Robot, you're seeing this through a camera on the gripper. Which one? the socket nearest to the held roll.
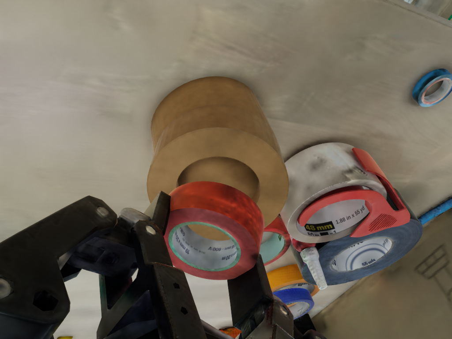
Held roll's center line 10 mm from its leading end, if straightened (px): (213, 232)
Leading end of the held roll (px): (213, 219)
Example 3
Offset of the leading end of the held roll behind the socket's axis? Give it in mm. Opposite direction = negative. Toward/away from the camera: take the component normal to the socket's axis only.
-12.2
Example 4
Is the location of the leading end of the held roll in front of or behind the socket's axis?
In front
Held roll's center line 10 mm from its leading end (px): (209, 233)
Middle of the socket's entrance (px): (218, 191)
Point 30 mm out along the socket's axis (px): (218, 223)
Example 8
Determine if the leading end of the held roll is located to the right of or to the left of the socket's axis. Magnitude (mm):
Left, 2.6 mm
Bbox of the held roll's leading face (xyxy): [164, 180, 264, 252]
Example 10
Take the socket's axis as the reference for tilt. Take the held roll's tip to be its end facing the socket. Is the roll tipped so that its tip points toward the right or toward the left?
Its tip points toward the right.
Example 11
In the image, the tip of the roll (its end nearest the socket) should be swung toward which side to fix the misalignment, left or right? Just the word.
left
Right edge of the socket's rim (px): (260, 191)
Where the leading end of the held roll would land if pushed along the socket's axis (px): (214, 175)
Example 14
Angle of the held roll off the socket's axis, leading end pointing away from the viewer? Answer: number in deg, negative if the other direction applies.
-5
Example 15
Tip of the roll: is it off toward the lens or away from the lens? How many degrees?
Toward the lens, 5°
